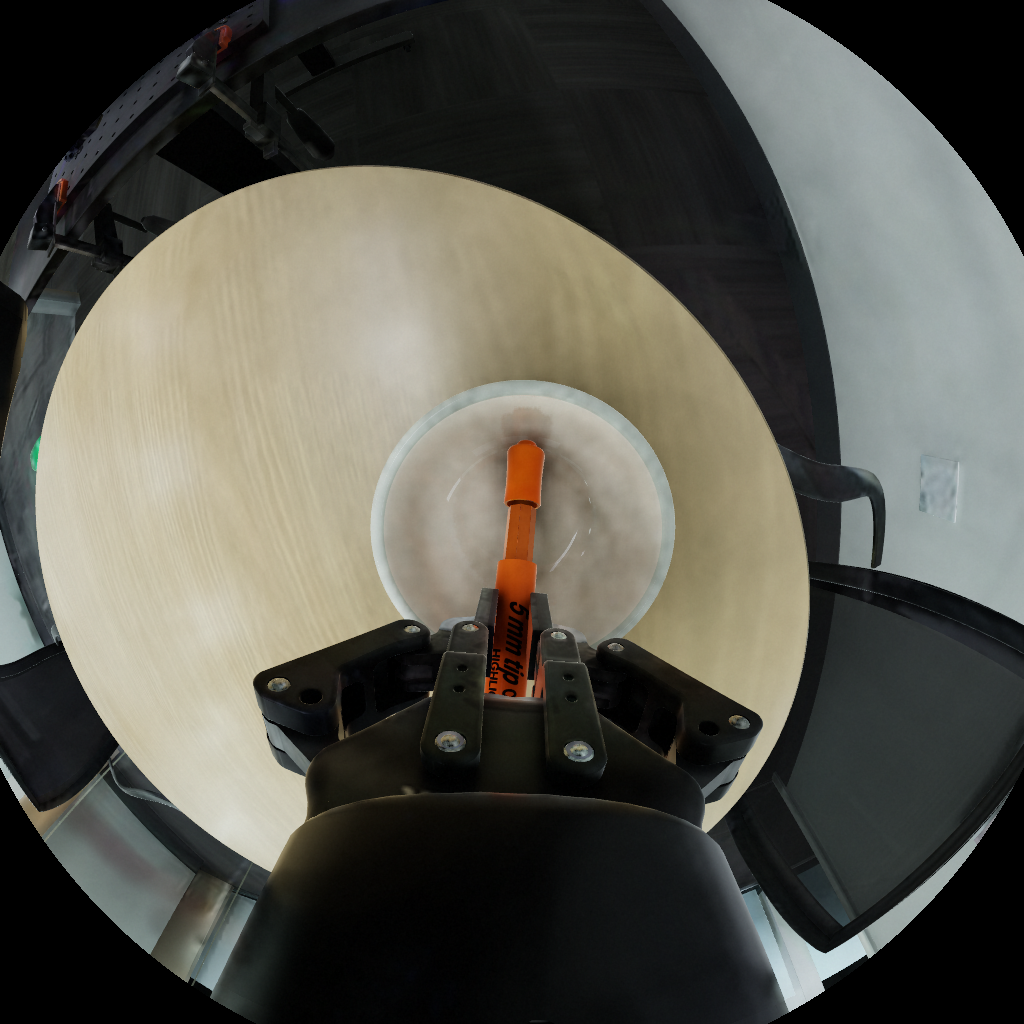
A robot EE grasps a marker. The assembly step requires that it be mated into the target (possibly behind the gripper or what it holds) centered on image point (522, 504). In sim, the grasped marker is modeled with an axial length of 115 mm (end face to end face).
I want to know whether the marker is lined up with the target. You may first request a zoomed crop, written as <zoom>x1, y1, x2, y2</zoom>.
<zoom>460, 480, 580, 600</zoom>
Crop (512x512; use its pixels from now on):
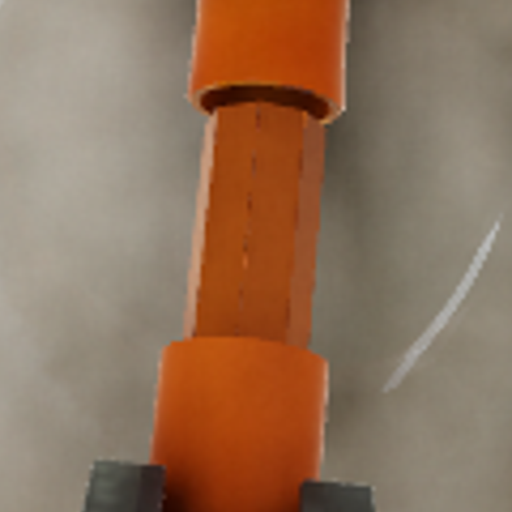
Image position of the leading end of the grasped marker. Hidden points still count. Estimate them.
(265, 127)
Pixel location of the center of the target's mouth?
(265, 106)
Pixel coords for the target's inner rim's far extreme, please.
(263, 126)
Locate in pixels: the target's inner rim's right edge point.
(332, 111)
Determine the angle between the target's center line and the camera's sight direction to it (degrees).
72°
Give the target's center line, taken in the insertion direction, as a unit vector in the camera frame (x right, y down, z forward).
[0.08, -0.95, 0.29]
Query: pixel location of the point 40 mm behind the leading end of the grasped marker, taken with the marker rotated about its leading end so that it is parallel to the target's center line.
(236, 487)
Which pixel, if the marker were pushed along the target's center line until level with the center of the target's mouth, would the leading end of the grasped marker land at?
(267, 106)
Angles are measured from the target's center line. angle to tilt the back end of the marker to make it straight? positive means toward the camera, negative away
-6°
